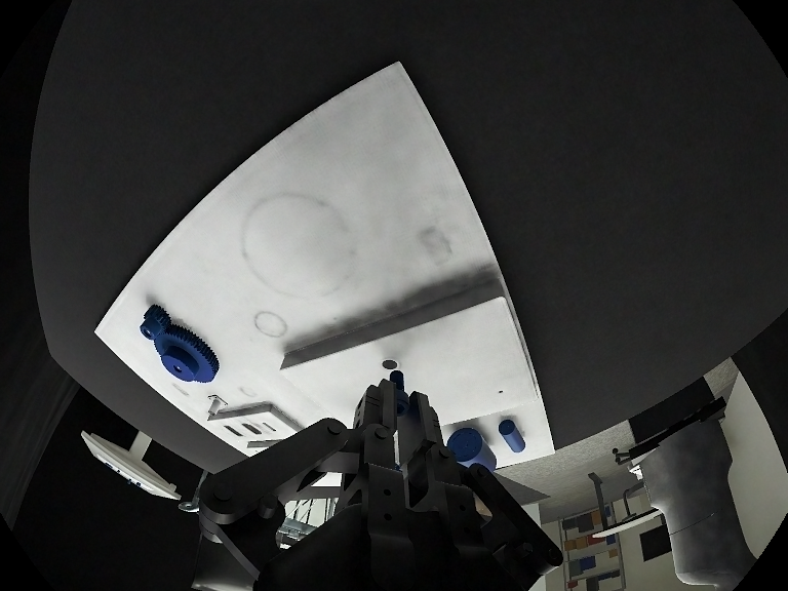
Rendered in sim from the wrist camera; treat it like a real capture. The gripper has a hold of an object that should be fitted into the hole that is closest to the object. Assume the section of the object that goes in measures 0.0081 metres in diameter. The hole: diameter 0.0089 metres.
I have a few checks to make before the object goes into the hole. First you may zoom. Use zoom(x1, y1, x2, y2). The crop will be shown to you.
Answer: zoom(330, 330, 440, 440)
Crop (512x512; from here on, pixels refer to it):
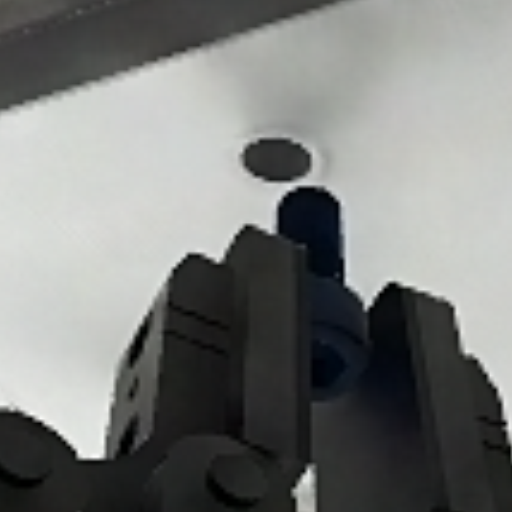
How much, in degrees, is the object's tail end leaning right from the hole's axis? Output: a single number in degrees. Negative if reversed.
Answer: +3
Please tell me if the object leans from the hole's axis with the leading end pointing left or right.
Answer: Left
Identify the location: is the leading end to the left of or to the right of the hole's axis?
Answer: Right
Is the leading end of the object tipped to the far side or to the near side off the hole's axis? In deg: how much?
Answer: Far side, 16°
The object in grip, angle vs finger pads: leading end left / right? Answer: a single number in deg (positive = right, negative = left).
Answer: -1
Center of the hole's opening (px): [276, 160]
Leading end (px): [308, 209]
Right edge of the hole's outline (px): [312, 164]
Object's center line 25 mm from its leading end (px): [310, 345]
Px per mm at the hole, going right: 7.9
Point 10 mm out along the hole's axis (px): [269, 223]
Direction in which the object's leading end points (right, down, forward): [0.00, -0.39, 0.92]
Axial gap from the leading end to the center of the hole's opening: 7 mm
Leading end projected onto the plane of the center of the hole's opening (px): [312, 165]
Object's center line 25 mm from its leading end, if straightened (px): [293, 382]
